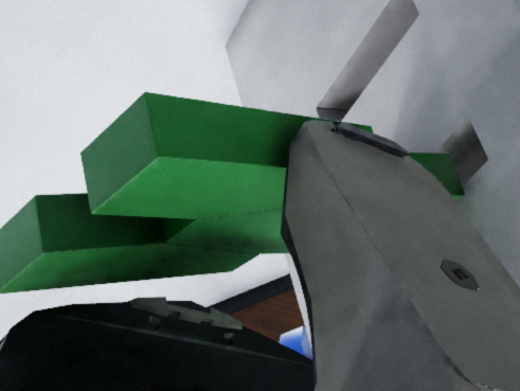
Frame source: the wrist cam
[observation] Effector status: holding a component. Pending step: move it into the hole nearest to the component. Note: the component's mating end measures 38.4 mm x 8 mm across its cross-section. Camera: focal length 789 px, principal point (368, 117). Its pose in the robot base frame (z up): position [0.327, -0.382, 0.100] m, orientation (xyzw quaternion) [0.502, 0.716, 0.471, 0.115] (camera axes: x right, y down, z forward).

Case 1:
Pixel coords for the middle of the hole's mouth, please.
(417, 201)
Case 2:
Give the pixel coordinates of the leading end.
(404, 204)
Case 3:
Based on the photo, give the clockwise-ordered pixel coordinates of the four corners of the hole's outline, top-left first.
(468, 116), (488, 159), (374, 276), (360, 236)
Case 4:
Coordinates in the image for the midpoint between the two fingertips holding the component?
(262, 198)
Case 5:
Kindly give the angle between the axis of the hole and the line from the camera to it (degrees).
52 degrees
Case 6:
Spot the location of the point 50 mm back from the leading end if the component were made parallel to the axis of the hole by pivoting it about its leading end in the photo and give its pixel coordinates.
(125, 208)
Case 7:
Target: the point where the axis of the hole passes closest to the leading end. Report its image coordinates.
(403, 201)
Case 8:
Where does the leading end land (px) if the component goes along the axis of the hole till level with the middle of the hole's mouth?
(419, 204)
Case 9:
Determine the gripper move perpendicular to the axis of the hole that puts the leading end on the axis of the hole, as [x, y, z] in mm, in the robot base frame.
[0.1, 0.0, -0.6]
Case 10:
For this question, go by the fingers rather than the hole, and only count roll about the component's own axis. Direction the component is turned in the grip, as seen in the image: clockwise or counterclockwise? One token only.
clockwise
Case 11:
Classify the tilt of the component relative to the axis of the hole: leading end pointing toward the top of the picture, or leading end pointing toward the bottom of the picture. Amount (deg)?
down, 1 degree
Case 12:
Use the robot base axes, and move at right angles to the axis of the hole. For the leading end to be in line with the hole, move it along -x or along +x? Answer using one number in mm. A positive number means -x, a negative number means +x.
-0.1
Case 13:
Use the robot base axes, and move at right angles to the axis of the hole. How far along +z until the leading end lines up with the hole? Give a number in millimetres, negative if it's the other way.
-0.6
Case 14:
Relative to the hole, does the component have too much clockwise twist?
Yes.
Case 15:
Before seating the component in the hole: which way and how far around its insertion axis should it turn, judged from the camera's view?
counterclockwise 9°
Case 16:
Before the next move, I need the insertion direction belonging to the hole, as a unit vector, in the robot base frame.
[0.00, 1.00, 0.00]
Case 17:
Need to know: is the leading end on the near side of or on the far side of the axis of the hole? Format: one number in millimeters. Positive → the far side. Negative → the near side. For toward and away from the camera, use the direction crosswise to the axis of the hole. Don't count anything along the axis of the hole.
-0.4
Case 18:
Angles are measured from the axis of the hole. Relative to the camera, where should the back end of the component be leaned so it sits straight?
Away from the camera
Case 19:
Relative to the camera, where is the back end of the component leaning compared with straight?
Toward the camera
